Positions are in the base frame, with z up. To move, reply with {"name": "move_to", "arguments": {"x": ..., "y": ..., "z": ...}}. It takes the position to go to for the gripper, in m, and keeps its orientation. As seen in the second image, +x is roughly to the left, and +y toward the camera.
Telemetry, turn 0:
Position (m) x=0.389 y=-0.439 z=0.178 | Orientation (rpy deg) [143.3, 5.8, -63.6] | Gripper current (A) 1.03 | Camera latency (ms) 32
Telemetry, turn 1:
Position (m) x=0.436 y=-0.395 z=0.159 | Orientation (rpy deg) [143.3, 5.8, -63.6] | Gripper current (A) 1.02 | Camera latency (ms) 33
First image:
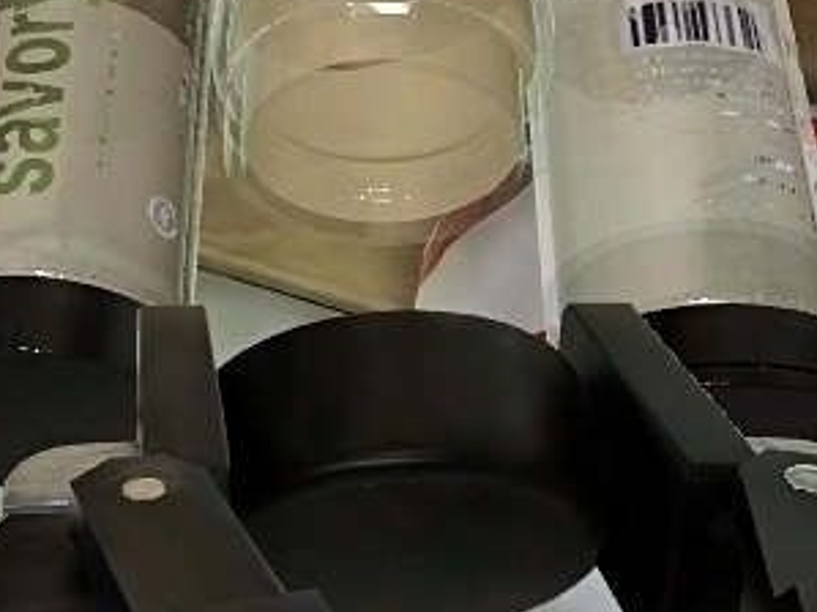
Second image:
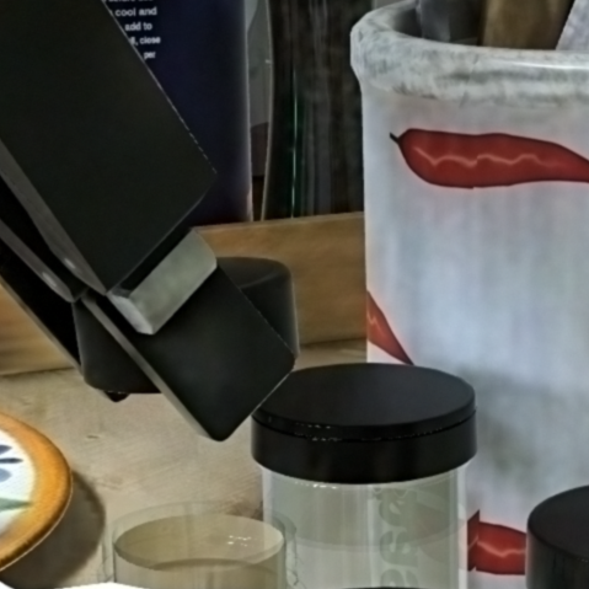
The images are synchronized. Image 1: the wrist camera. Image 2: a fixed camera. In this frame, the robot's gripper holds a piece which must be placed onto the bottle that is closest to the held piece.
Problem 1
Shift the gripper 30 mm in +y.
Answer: {"name": "move_to", "arguments": {"x": 0.436, "y": -0.365, "z": 0.159}}
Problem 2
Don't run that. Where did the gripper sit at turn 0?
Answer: x=0.389 y=-0.439 z=0.178
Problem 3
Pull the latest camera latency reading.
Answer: 33 ms
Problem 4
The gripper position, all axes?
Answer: x=0.436 y=-0.395 z=0.159
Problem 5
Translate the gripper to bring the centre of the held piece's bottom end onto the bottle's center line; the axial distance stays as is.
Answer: {"name": "move_to", "arguments": {"x": 0.436, "y": -0.395, "z": 0.159}}
